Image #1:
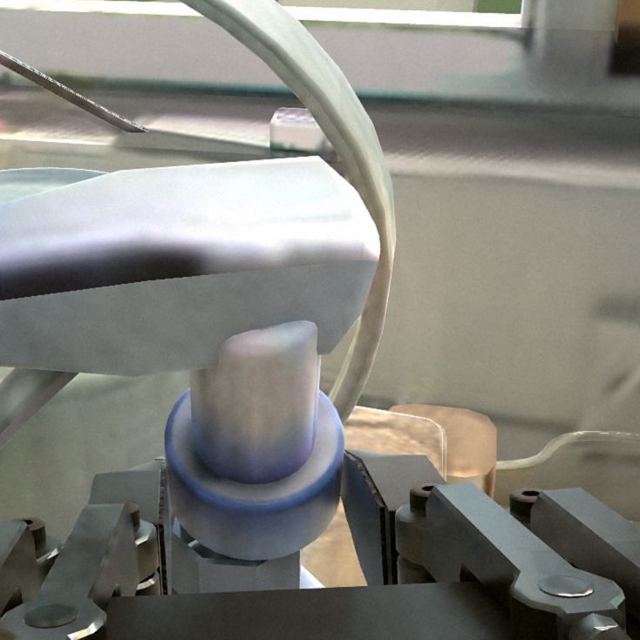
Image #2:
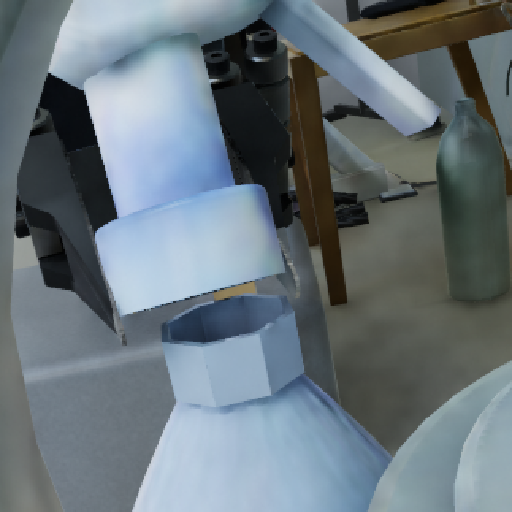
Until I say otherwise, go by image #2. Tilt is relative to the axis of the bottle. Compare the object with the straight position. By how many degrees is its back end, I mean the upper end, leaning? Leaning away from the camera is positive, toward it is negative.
+17°

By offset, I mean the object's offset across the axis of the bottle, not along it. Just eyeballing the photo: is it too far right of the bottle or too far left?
It's too far left.

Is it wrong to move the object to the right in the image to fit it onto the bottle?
No

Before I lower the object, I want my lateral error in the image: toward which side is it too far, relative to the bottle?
The left.

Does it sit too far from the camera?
No.

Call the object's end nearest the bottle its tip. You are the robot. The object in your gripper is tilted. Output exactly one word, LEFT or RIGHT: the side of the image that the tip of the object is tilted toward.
RIGHT

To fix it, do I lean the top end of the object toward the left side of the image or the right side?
Right side
